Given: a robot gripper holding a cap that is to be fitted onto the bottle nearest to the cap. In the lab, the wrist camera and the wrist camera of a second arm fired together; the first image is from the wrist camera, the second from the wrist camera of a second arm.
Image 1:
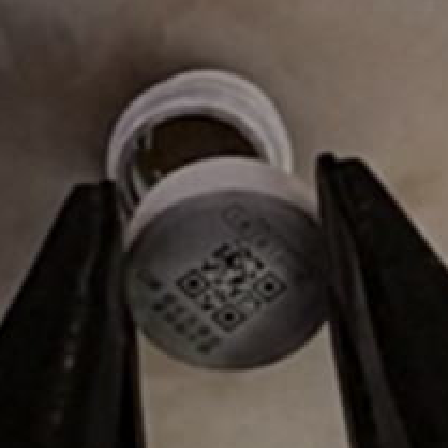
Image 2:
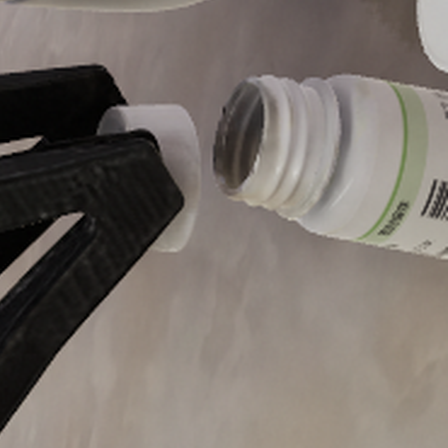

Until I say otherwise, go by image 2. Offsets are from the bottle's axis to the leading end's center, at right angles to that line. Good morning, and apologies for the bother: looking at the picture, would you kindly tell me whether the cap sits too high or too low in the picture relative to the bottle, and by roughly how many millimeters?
Too low, by 9 mm
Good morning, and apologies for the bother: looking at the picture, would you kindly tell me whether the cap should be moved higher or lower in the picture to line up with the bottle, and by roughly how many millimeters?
Higher, by 9 mm
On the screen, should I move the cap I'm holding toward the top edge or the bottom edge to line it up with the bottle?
top
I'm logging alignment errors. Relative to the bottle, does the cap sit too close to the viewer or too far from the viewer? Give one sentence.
It sits too close to the viewer.
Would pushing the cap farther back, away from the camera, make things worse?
No
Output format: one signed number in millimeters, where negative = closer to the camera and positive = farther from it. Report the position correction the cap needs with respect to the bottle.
1
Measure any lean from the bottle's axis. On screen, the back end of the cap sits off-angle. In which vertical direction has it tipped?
Down
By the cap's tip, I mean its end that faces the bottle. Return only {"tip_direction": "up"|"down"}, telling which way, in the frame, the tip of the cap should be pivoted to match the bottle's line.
{"tip_direction": "down"}
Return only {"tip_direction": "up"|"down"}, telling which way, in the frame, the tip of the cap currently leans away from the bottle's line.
{"tip_direction": "up"}
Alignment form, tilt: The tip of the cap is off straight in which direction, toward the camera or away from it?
The tip is off straight by 3° toward the camera.
